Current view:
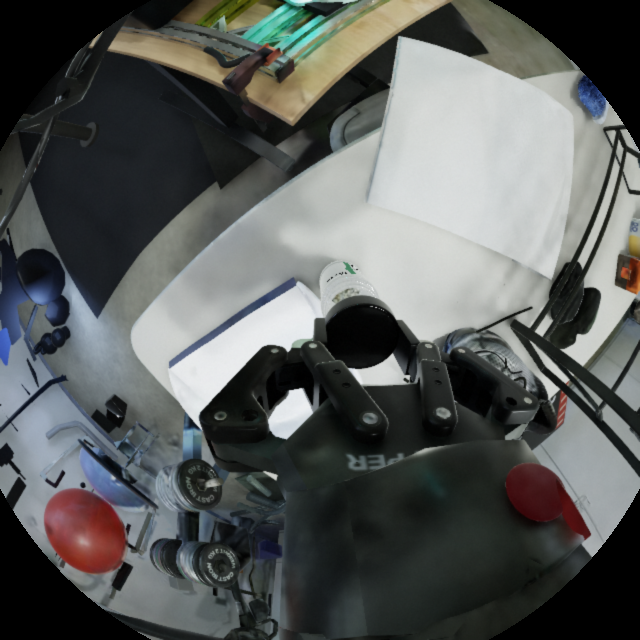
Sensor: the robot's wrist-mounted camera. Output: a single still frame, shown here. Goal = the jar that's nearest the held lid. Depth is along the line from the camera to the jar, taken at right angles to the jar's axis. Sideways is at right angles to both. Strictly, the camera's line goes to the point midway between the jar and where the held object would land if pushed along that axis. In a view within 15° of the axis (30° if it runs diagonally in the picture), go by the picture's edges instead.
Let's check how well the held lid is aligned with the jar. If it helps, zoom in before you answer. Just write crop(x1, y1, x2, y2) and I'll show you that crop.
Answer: crop(280, 270, 400, 390)
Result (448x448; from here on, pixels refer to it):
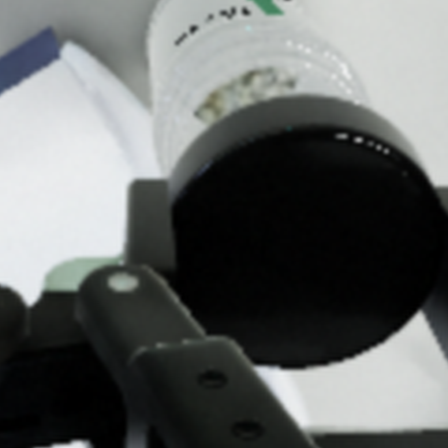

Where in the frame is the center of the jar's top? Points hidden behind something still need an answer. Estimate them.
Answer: [273, 157]

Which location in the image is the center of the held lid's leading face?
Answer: [296, 220]

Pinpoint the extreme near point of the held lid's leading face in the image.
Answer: [249, 102]

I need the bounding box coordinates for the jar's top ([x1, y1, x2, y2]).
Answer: [166, 53, 377, 254]

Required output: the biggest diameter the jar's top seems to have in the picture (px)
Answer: 215 px

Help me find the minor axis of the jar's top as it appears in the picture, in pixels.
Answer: 198 px

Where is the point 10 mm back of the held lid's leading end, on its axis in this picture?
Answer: [303, 250]

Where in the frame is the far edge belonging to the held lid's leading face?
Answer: [336, 321]

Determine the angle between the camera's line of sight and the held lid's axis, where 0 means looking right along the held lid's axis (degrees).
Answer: 32°

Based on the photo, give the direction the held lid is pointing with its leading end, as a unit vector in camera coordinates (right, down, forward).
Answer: [0.02, -0.49, 0.87]

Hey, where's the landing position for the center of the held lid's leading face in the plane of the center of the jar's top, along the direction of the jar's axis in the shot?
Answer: [280, 177]

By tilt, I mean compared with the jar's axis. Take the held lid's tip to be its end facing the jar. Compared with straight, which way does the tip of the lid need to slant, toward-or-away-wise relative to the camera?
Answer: Away from the camera

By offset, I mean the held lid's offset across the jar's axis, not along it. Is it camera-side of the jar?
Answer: No.

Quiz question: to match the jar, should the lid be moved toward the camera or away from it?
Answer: Toward it

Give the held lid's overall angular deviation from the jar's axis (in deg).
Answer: 7°
